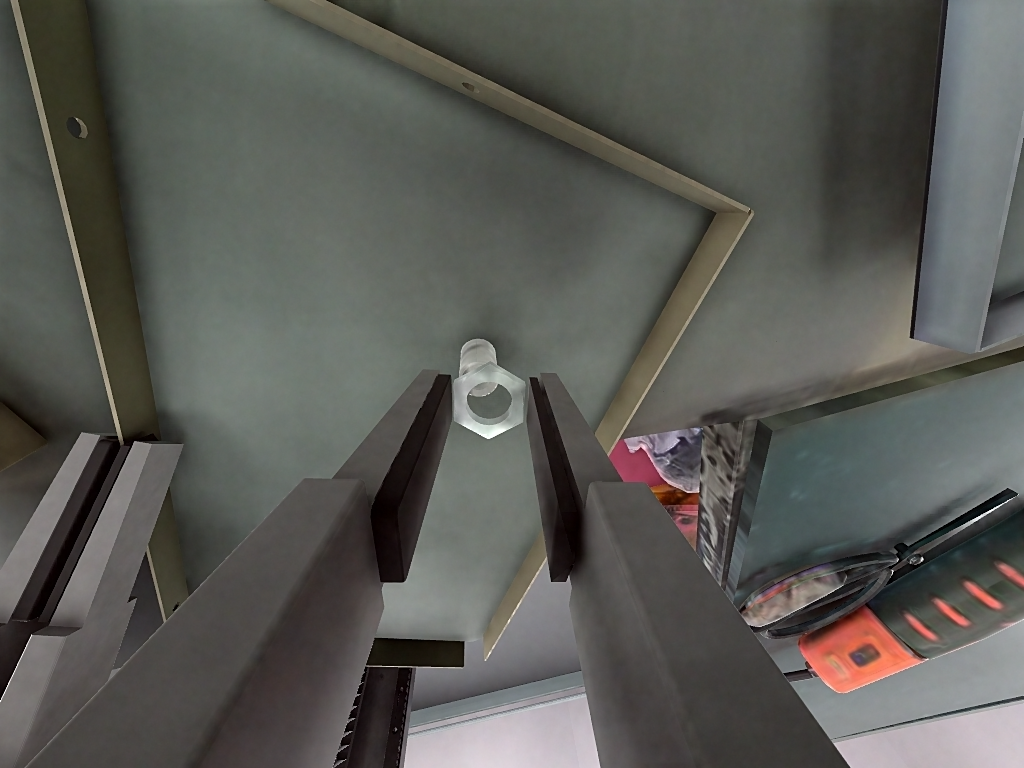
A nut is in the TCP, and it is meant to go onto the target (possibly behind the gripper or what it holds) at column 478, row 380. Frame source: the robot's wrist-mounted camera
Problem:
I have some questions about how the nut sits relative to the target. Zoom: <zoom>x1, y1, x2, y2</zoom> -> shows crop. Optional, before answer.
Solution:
<zoom>430, 340, 550, 460</zoom>
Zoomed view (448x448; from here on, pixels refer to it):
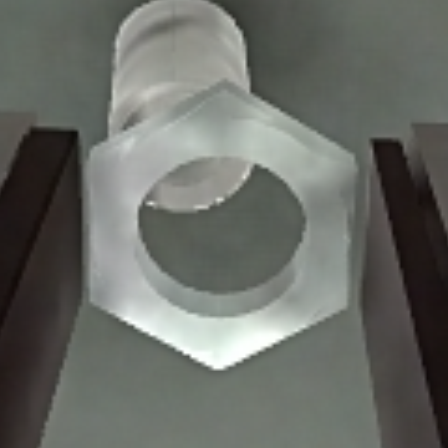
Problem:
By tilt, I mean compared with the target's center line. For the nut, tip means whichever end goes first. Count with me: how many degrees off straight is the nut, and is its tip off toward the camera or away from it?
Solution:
10 degrees, away from the camera.
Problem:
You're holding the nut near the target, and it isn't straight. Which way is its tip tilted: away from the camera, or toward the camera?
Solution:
away
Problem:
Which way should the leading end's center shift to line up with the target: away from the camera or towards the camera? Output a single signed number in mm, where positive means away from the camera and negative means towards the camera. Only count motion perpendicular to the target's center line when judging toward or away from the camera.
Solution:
0
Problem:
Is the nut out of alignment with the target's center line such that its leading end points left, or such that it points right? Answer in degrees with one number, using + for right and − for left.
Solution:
3
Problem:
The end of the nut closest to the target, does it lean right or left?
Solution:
It leans right.
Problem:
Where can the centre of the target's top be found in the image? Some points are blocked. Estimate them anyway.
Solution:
(182, 152)
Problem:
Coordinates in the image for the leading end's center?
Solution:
(222, 217)
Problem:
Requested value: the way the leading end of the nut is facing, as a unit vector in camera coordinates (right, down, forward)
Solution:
[-0.05, -0.34, 0.94]
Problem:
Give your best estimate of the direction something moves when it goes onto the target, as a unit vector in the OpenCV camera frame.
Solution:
[-0.10, -0.49, 0.87]
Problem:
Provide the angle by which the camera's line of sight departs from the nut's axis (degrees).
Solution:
22°
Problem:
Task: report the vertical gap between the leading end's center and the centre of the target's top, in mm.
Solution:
9 mm
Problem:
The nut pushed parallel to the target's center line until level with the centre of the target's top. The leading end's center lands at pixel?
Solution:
(217, 154)
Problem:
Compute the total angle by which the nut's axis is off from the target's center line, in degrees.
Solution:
10°
